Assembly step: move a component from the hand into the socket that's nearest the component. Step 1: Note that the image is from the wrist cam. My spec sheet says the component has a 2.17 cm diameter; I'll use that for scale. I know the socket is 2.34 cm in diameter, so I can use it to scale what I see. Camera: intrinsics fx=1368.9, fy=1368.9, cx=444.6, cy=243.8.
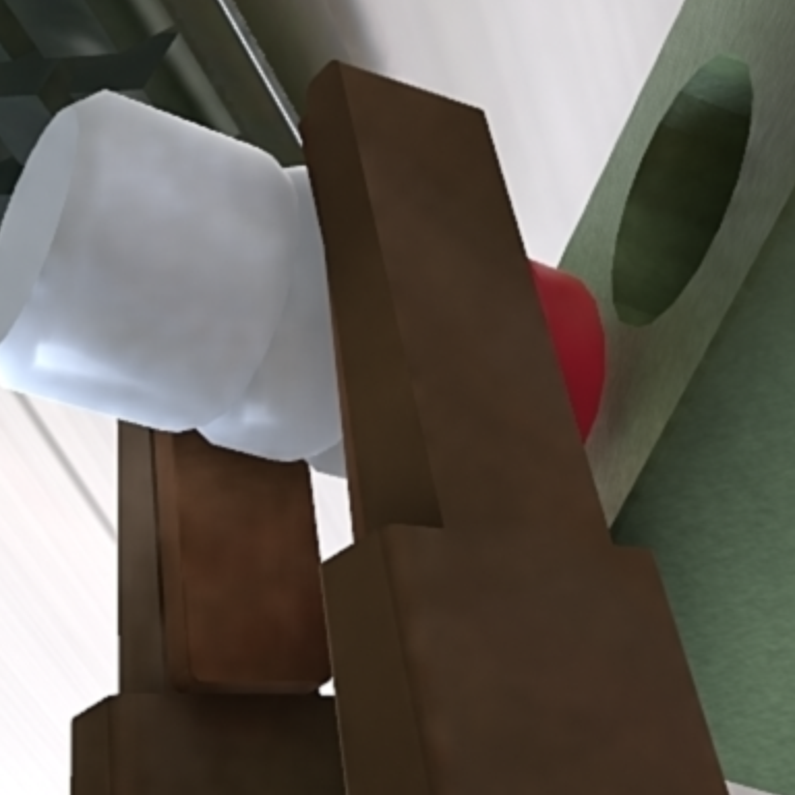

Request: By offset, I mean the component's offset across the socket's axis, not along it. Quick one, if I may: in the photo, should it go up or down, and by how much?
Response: Up, 20 mm
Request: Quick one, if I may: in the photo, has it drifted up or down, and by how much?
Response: Down, 20 mm
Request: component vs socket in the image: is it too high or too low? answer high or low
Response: low
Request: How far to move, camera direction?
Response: 5 mm toward the camera.
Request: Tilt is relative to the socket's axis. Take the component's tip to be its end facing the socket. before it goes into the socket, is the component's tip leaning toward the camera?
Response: no
